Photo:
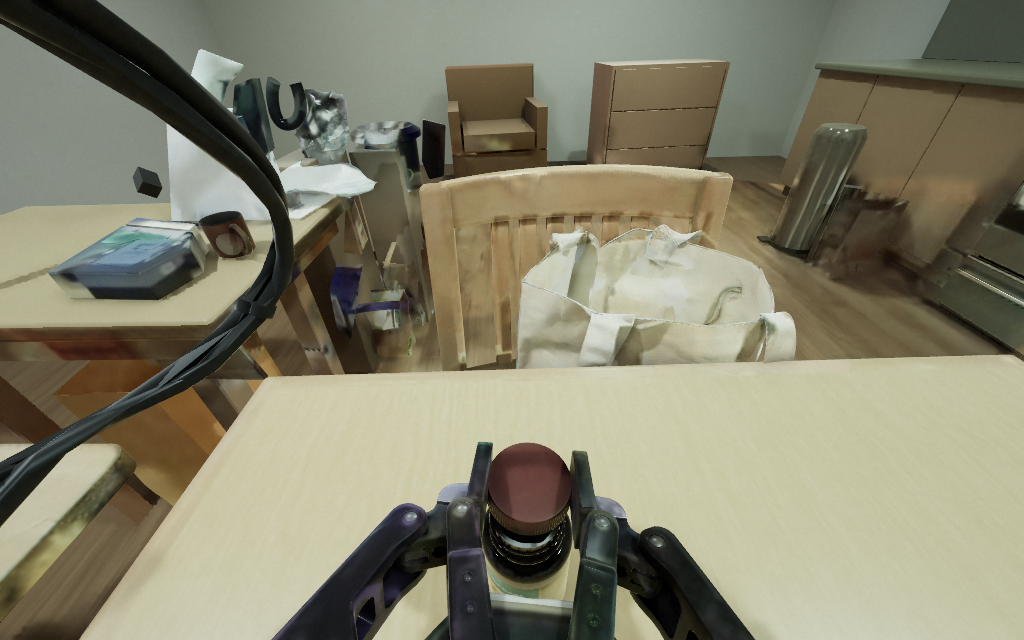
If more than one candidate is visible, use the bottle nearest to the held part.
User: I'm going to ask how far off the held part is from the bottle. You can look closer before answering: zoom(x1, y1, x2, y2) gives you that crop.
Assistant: zoom(440, 420, 610, 590)
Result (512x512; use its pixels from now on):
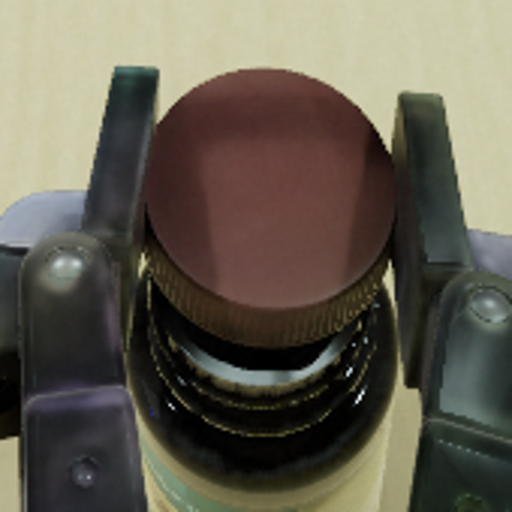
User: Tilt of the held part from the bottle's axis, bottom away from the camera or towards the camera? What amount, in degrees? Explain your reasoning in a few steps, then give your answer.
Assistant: If it were straight, the held part would be seen about 29° from end-on
It's seen about 28° from end-on
Its upper end leans 29 - 28 = 1° towards the camera, so its bottom points away from the camera
Answer: 1° away
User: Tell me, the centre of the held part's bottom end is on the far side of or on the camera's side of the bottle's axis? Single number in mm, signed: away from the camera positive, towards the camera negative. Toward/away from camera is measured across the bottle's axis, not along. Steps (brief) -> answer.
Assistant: Bottom at x=265, y=212, bottle at x=259, y=266
Gap along the axis ≈ 3.3 mm
Pushed straight on, it lands at x=265, y=223
Its miss has a component of 43.1 px away from the camera
Scale that way ≈ 6.07 px/mm
Offset = 43.1 / 6.07 = 7.1 mm
Answer: +7.1
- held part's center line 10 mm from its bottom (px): x=269, y=179
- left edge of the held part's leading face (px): x=137, y=206
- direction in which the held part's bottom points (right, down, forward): [-0.04, 0.79, 0.61]
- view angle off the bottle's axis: 27°
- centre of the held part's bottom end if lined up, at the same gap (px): x=259, y=255
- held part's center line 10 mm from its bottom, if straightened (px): x=265, y=178
